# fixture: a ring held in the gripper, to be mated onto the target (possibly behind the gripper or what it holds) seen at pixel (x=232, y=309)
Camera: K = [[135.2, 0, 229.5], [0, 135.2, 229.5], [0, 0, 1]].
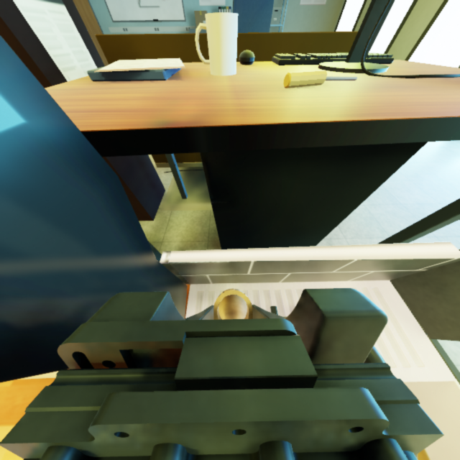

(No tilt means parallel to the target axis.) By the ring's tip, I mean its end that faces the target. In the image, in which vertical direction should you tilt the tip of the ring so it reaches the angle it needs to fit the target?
Down

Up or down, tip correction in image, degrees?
Down 16°

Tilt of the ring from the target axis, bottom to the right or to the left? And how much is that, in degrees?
0°

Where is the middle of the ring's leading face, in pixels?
(232, 308)

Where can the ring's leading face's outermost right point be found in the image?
(251, 308)

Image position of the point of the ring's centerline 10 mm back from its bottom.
(233, 310)

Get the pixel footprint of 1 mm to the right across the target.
0.8

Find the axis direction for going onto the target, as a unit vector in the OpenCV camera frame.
[0.01, 0.57, 0.82]

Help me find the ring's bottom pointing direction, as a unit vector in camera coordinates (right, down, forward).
[0.01, 0.32, 0.95]

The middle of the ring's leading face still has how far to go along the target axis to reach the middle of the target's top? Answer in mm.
Unclear from nearly end-on: about 11 to 31 mm. A look from the side would settle it.

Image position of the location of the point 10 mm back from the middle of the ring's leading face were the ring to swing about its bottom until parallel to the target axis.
(232, 307)

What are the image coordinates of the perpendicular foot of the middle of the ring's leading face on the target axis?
(233, 308)

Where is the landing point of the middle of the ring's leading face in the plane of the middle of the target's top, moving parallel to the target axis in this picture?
(232, 309)
